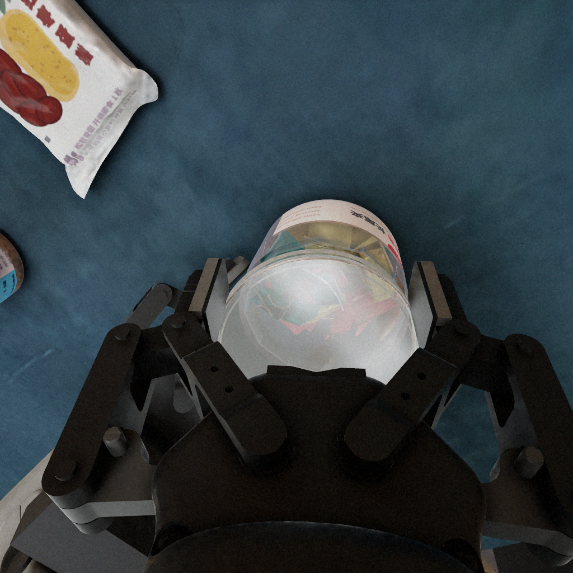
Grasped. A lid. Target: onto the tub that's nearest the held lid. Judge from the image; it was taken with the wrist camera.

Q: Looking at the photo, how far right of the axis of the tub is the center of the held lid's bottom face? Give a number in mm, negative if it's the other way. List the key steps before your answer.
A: Leading end at [315, 343], tub at [321, 314]
Gap along the axis ≈ 31.2 mm
Pushed straight on, it lands at [320, 308]
Its miss has a component of 2.4 px left
Scale that way ≈ 1.76 px/mm
Offset = 2.4 / 1.76 = 1.4 mm
Final answer: -1.4
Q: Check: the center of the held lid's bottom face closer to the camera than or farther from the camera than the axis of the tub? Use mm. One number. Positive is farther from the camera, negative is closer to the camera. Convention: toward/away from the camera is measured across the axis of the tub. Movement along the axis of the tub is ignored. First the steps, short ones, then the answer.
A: Leading end at [315, 343], tub at [321, 314]
Gap along the axis ≈ 31.2 mm
Pushed straight on, it lands at [320, 308]
Its miss has a component of 5.2 px closer to the camera
Scale that way ≈ 1.44 px/mm
Offset = 5.2 / 1.44 = 3.6 mm
Final answer: -3.6
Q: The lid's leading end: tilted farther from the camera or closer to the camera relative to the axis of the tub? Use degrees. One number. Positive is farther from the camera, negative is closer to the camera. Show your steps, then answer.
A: If it were straight, the lid would be seen about 40° from end-on
It's seen about 30° from end-on
Its back end leans 40 - 30 = 10° closer to the camera, so its leading end points farther from the camera
Final answer: +10
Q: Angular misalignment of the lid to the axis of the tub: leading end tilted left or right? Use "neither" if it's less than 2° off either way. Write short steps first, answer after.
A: Leading end at [315, 343]
10 mm back along its center line: [315, 354]
If it were straight, that would be at [313, 356]
The difference has a component of 1.9 px right
At about 2.09 px/mm, that's 1.9 / 2.09 = 0.9 mm
Its back end leans asin(0.9 / 10) = 5° that way, so its leading end points left
Final answer: left
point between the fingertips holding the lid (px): [317, 269]
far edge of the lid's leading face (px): [305, 422]
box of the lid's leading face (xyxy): [216, 248, 415, 422]
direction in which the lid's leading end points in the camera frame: [0.05, -0.38, 0.92]
